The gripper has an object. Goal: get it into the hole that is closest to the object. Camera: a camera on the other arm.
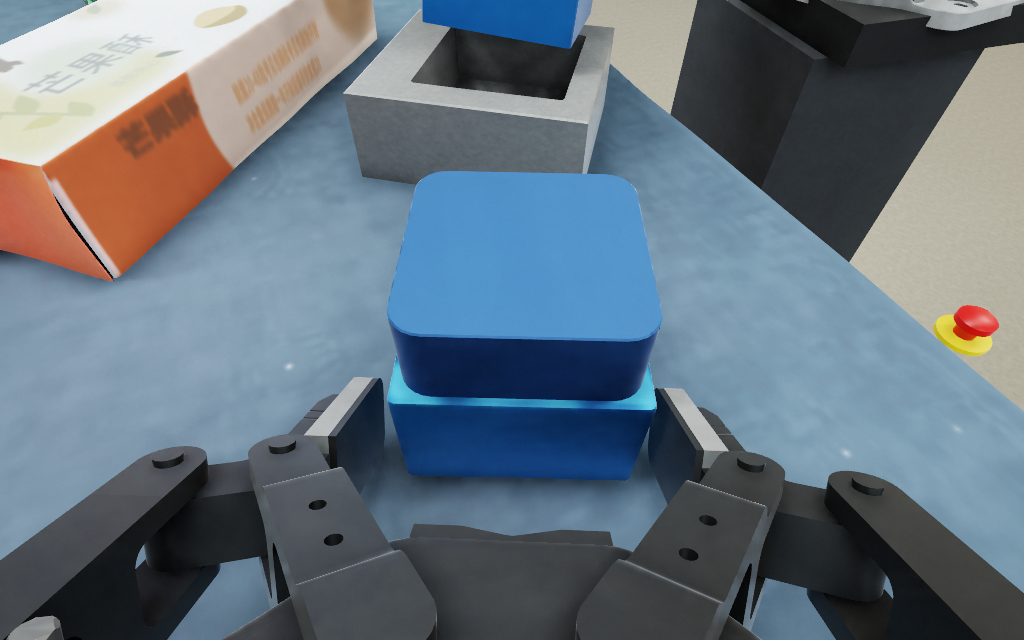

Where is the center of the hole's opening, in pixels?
x=503, y=57
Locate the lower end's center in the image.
x=512, y=17
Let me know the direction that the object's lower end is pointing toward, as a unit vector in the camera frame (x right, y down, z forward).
[-0.10, 0.73, 0.67]
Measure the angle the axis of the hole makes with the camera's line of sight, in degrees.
67
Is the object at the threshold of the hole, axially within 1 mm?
no
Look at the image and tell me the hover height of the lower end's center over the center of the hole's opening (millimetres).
9.1
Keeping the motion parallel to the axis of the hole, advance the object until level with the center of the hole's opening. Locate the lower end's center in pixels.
x=512, y=38
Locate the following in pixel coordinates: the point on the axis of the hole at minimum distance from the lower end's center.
x=503, y=35
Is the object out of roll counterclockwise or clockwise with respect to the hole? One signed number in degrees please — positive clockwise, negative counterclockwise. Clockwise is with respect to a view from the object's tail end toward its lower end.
1
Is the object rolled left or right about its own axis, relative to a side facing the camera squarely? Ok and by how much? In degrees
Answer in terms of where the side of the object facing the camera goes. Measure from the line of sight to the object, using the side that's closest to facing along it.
12 degrees left
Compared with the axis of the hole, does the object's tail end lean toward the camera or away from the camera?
away
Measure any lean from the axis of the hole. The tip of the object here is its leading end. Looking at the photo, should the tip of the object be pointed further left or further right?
It should be pointed further right.
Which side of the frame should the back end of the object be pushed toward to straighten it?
Left
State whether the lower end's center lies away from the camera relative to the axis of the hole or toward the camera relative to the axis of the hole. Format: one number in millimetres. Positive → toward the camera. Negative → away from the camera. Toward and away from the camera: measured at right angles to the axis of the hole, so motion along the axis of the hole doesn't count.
-20.8
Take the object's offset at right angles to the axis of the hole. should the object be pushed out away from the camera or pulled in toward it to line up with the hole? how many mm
pulled in toward the camera, 20.8 mm
